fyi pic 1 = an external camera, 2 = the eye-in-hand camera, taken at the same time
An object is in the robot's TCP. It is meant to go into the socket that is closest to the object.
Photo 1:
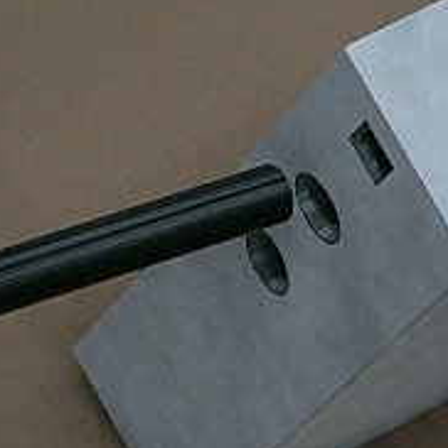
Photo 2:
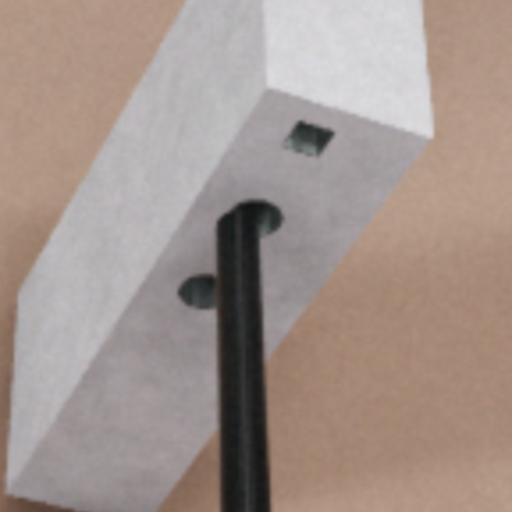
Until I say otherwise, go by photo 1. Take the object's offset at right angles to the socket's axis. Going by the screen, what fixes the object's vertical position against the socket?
Bring it lower

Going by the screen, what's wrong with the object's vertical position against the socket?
It's high

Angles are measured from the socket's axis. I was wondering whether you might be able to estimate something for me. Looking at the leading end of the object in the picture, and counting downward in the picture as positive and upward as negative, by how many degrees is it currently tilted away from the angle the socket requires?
+7°

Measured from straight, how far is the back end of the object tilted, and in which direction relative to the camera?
11°, toward the camera
